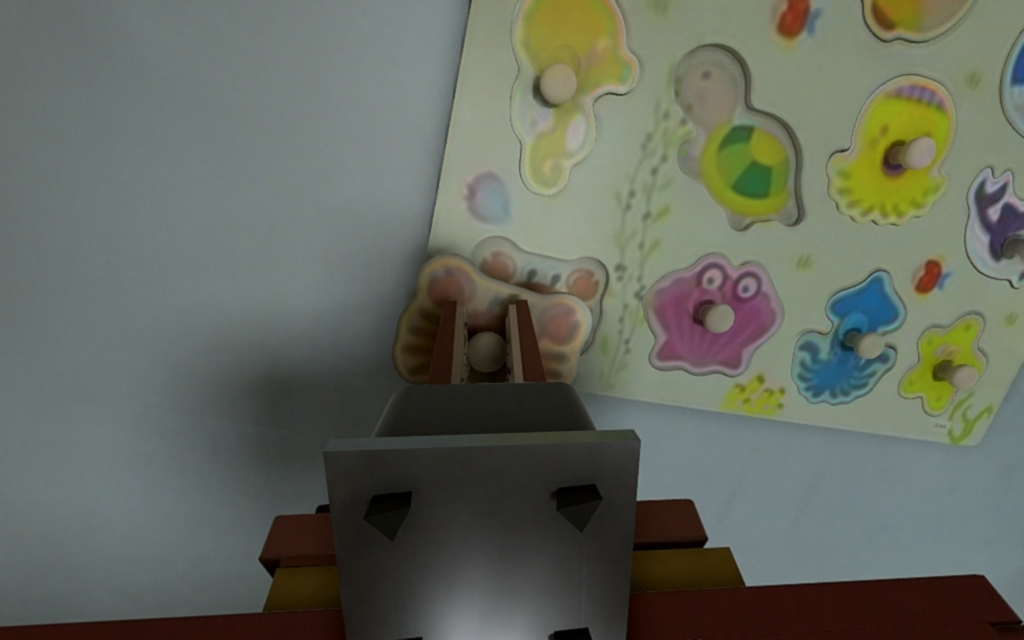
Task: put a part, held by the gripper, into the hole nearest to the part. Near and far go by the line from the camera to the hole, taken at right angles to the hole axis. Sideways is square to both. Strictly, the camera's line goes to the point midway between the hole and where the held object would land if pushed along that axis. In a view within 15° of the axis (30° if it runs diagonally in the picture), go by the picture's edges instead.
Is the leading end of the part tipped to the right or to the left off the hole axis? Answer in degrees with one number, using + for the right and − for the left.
4
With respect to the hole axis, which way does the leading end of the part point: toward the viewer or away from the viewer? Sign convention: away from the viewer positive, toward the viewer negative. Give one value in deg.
4
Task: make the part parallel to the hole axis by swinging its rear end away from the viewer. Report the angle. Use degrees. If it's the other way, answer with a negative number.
4
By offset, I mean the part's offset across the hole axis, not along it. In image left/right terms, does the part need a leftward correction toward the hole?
No
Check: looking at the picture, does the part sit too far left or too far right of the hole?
Too far left
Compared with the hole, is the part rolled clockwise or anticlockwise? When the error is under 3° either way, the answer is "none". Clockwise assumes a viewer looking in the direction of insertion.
Clockwise
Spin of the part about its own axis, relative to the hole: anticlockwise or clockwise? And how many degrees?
6° clockwise
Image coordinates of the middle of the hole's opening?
[534, 302]
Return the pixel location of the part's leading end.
[493, 337]
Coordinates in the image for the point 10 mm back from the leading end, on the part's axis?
[493, 347]
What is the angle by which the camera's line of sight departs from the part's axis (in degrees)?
16
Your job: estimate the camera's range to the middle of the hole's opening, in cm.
17.4 cm
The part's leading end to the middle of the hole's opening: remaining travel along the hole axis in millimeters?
31 mm
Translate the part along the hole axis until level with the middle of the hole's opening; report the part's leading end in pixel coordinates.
[484, 313]
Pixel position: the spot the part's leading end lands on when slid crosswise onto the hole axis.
[553, 324]
